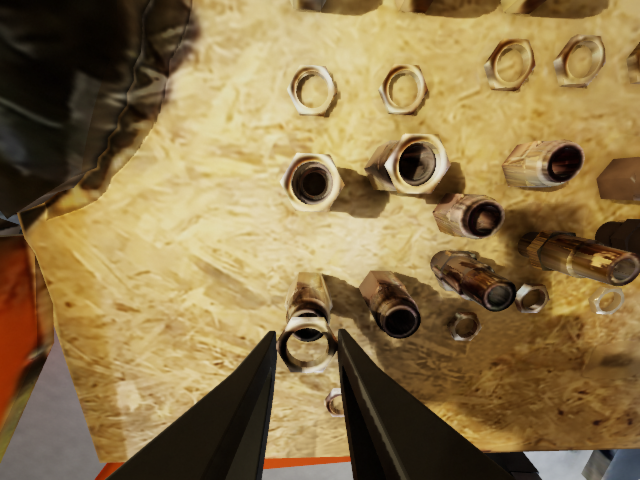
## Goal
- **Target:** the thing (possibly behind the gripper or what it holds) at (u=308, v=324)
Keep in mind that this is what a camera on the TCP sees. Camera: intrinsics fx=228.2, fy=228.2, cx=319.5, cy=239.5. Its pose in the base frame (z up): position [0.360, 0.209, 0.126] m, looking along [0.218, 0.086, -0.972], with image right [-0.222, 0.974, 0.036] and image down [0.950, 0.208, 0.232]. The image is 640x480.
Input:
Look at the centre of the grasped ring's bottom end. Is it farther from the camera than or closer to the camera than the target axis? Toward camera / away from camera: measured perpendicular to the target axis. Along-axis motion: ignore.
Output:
closer
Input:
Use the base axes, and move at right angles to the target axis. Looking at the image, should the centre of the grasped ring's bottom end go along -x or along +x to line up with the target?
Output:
+x
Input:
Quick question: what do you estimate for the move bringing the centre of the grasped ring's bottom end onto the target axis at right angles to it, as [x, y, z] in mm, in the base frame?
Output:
[1.6, 0.5, 0.0]
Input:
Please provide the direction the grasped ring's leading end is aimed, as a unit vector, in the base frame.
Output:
[0.09, 0.01, -1.00]
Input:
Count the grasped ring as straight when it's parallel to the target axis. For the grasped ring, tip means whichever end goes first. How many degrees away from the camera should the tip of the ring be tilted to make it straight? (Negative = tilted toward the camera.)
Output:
-5°
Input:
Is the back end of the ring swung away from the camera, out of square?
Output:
No
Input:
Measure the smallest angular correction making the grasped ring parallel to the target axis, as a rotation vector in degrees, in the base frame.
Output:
[0, 5, 0]
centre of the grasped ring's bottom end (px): [307, 342]
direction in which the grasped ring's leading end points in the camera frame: [-0.05, -0.14, 0.99]
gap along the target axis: 1.64 cm
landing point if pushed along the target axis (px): [307, 322]
